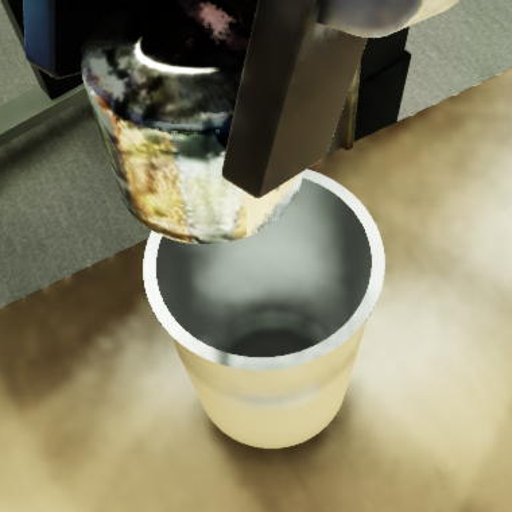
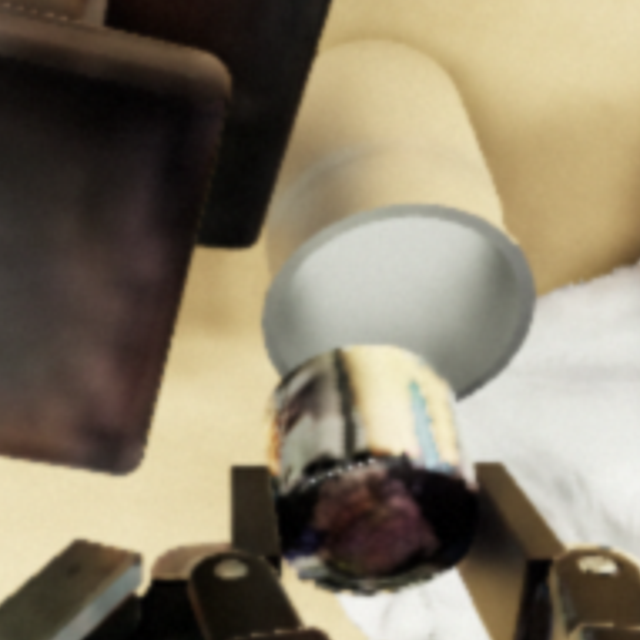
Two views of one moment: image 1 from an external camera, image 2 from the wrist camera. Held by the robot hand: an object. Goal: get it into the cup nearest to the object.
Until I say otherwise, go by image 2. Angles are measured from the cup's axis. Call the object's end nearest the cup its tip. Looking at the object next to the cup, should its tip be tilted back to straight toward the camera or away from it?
Its tip should be tilted back toward the camera.

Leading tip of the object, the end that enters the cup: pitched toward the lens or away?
Away

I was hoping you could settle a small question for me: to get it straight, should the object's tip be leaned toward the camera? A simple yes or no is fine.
Yes

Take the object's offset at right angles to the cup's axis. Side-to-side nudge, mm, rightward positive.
10 mm

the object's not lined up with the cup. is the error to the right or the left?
to the left
